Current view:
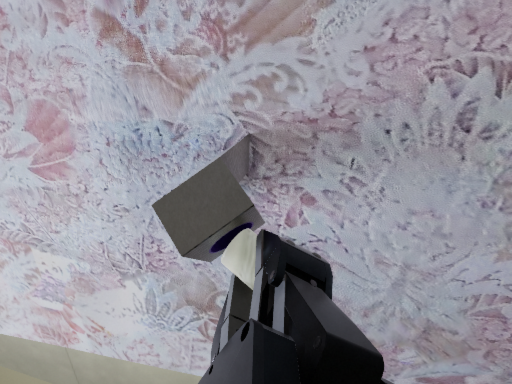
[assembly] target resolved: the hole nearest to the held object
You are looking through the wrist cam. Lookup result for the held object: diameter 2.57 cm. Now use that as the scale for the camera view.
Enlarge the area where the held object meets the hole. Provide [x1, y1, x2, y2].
[180, 190, 280, 290]
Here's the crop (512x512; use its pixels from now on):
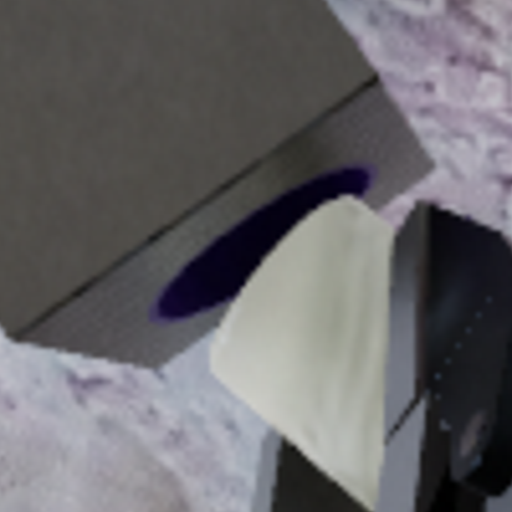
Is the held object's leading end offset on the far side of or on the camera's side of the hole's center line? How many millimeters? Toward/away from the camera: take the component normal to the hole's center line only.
Hard to tell from this view: probably between 6.0 mm to the camera's side and 5.0 mm to the far side. I'd look again from closer, or from another side.
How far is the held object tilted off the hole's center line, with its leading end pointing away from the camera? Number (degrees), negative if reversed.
1
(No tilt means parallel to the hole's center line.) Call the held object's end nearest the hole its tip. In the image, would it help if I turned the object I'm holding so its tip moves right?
Yes
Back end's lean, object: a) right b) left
a
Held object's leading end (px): [278, 278]
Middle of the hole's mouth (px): [265, 244]
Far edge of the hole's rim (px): [280, 268]
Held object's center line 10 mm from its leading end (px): [343, 333]
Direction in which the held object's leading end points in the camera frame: [-0.77, -0.58, 0.27]
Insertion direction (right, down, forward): [-0.56, -0.77, 0.31]
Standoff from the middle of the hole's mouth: 3.8 mm
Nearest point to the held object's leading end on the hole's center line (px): [283, 271]
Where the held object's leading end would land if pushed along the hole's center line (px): [260, 251]
